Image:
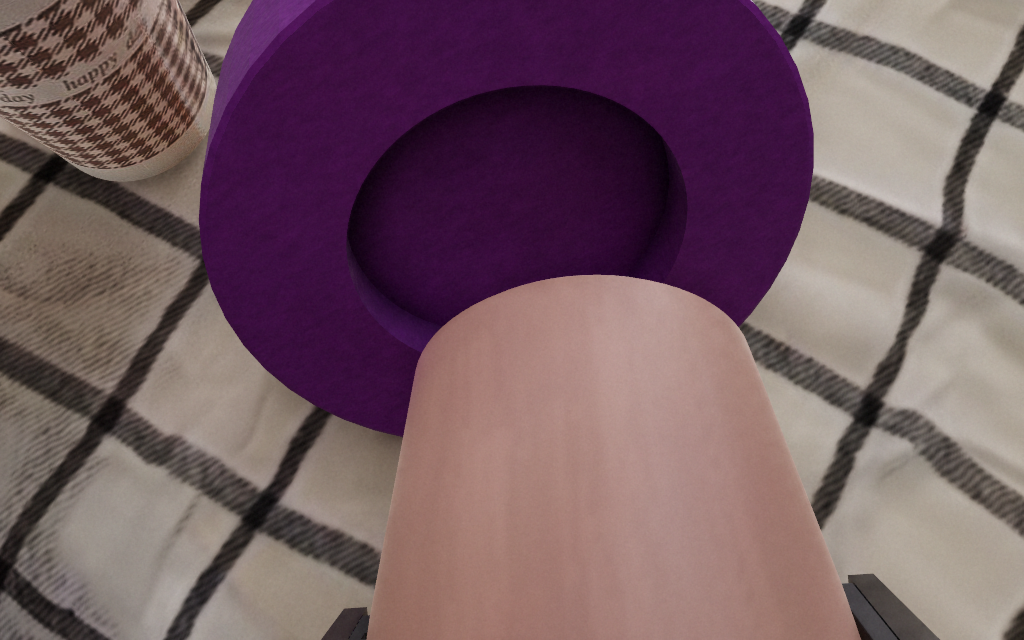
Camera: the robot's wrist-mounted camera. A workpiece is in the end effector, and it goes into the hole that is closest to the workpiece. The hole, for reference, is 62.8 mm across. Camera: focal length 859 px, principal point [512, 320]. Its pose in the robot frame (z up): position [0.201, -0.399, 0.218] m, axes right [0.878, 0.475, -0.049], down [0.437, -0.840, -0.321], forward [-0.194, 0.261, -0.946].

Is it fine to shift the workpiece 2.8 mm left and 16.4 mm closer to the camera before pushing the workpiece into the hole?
No. Tilt the workpiece's tail end 11° right and 6° closer to the camera, pivoting on its leading end. Then make that move, and slide it straight in.
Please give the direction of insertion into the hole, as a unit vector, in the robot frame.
[-0.59, 0.66, -0.47]
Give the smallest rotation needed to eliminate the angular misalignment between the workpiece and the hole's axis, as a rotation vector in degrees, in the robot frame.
[-9, -1, 9]
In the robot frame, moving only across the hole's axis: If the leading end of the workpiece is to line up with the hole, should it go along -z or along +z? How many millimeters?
+z, 14.1 mm
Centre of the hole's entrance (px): [521, 244]
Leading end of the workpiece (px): [581, 377]
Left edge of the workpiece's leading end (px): [425, 402]
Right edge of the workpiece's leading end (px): [746, 351]
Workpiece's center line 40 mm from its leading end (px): [601, 598]
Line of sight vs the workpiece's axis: 55°
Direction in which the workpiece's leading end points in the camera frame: [-0.03, -0.78, 0.63]
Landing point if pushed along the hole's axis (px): [556, 302]
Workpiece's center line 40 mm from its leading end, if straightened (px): [647, 575]
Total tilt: 13°
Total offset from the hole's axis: 16.6 mm
